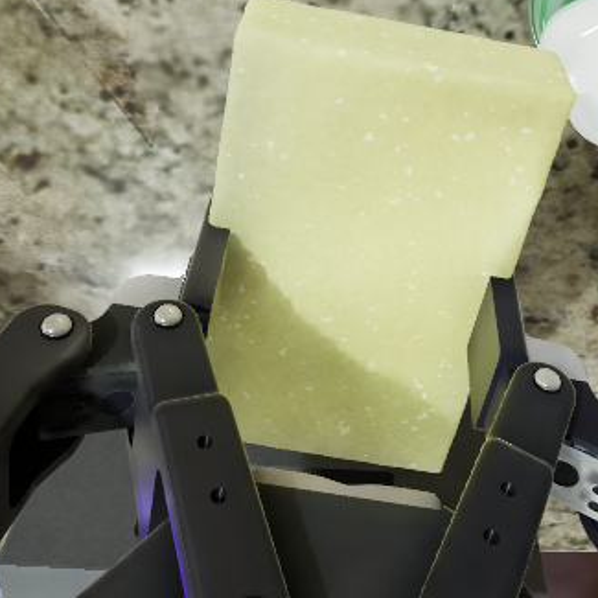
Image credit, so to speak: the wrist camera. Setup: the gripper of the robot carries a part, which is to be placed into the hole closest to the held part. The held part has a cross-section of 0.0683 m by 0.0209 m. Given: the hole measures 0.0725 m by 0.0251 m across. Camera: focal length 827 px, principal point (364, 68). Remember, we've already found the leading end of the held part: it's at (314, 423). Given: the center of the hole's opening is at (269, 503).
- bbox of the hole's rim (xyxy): [131, 459, 394, 551]
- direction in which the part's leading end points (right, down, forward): [-0.19, 0.87, 0.44]
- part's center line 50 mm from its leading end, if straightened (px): (314, 273)
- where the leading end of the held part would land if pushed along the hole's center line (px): (313, 516)

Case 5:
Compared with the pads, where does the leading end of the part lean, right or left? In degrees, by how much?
0 deg

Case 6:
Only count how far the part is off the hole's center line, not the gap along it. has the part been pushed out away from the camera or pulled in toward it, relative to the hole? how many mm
pulled in toward the camera, 5.0 mm

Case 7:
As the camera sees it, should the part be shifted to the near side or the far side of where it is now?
the far side

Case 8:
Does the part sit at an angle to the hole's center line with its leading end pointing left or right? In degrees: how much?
left, 9 deg

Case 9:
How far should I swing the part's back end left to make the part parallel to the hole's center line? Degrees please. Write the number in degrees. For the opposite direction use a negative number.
9

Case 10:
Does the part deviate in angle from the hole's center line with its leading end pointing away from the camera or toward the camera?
away

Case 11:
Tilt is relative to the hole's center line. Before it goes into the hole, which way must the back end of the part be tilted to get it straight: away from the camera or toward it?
The back end must be tilted 2° away from the camera.

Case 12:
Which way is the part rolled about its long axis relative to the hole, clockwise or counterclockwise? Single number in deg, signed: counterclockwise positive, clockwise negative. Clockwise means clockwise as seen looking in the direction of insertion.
1
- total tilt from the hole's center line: 10 deg
